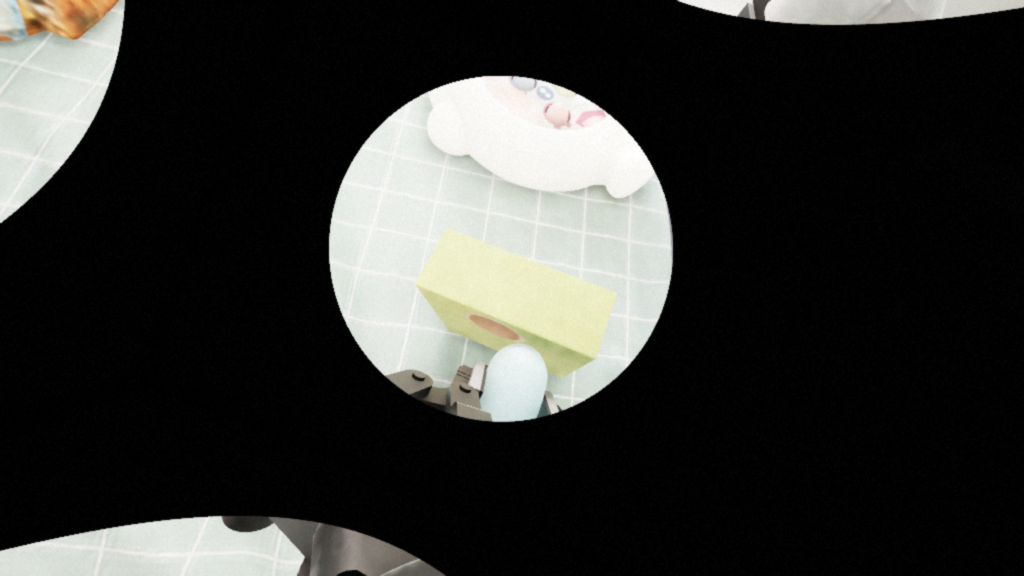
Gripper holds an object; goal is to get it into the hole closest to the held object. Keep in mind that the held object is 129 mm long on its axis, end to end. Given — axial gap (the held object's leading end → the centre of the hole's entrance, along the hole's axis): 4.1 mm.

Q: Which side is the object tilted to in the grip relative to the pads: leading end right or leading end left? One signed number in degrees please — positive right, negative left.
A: -1
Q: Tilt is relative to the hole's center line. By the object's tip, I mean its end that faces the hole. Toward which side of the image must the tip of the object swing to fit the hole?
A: Right
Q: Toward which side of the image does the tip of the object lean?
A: Left
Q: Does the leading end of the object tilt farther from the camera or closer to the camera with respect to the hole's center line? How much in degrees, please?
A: Farther, 4°
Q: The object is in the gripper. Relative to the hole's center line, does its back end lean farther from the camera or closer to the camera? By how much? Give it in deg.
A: Closer, 4°
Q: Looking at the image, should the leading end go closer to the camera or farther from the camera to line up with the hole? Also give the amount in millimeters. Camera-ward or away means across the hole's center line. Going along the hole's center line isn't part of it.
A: Hard to tell from this view: probably between 6.0 mm farther and 18.0 mm farther. A closer look or another angle would help.
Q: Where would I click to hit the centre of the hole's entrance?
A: (494, 327)
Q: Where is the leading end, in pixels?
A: (527, 345)
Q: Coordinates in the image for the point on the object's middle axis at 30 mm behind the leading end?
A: (507, 402)
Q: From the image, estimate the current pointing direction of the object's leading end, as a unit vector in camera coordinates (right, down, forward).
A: [0.34, -0.85, 0.40]
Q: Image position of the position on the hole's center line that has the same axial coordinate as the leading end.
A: (491, 334)
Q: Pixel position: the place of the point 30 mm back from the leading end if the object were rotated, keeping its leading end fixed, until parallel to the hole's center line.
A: (505, 401)
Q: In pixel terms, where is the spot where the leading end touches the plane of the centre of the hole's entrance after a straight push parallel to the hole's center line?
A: (530, 338)
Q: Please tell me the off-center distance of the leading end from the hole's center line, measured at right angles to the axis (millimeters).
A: 23.5 mm
